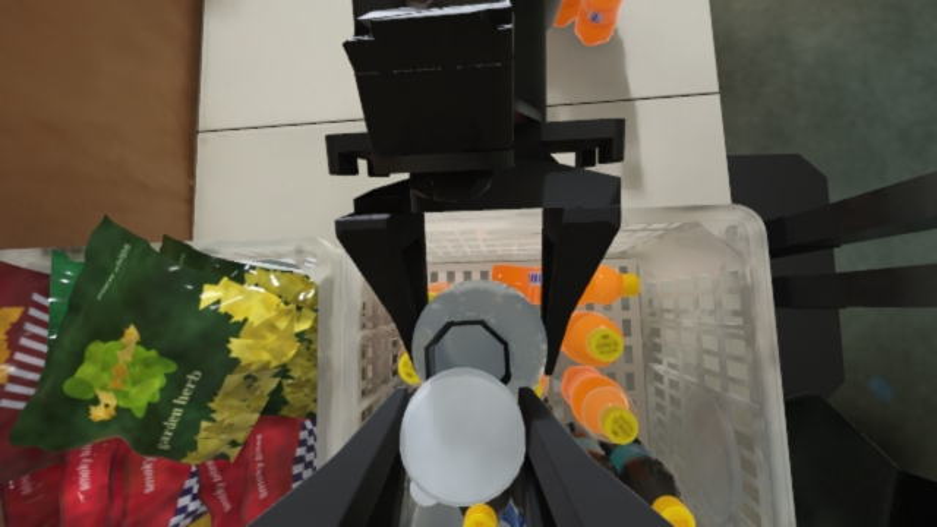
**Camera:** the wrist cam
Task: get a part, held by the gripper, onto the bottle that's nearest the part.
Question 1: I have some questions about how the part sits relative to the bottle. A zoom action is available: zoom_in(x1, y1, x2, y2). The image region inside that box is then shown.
zoom_in(250, 167, 610, 527)
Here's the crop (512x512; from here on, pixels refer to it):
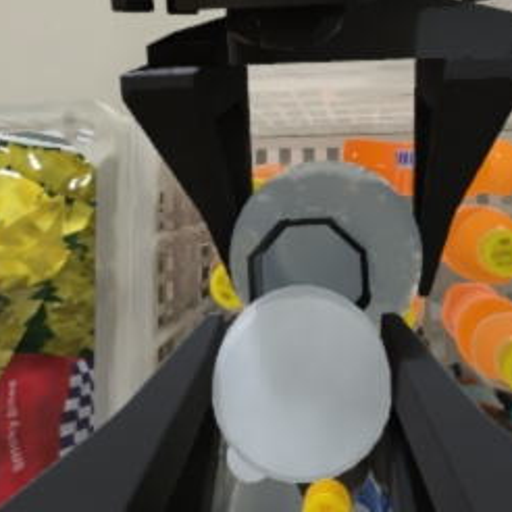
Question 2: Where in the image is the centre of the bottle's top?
[307, 279]
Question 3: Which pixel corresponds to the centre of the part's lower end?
[302, 367]
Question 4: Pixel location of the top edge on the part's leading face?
[302, 284]
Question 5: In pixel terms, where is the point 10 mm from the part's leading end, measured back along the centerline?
[302, 386]
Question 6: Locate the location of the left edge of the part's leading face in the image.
[220, 367]
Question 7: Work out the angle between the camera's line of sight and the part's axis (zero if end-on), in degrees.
17
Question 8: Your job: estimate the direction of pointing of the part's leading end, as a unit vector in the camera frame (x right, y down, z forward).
[-0.01, 0.09, 1.00]
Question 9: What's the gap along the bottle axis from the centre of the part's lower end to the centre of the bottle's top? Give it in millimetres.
Can't tell exactly when looking along the axis: probably 0 to 13 mm. A side view would help.
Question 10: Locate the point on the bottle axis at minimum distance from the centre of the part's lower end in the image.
[305, 282]
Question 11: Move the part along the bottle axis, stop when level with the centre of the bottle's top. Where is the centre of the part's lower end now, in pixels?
[304, 361]
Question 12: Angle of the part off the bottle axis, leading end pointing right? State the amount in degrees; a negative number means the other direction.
-5
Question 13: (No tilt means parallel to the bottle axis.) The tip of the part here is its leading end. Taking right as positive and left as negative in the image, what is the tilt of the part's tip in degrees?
-5°
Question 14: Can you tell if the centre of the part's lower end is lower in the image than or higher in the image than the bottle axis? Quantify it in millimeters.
15.1 mm lower
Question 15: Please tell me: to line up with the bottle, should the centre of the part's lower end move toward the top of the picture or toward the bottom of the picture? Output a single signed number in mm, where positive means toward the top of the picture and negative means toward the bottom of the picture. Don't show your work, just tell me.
15.1
